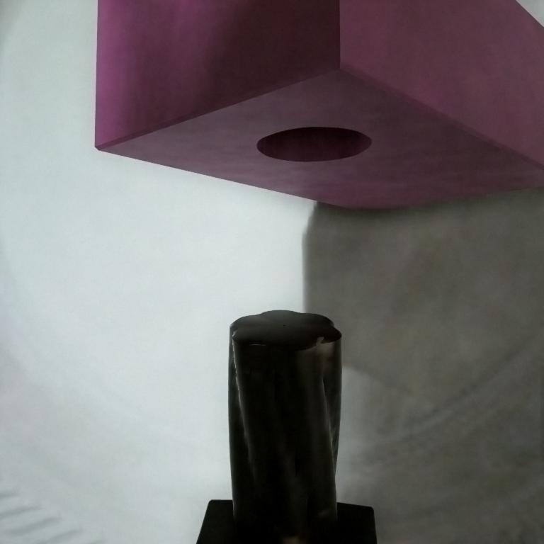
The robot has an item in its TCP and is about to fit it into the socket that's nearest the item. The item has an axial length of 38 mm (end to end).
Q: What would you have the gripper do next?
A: Swing the item's rear end 18 degrees closer to the camera, pivoting on its leading end. Shift the item 4.1 mm right and 6.4 mm farther from the camera. Then guide it straight in.
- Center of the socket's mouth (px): [313, 146]
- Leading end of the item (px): [284, 325]
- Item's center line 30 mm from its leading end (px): [286, 528]
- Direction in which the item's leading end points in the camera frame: [-0.01, -0.97, -0.22]
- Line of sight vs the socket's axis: 74 degrees
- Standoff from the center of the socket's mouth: 25.8 mm
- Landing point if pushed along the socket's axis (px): [283, 133]
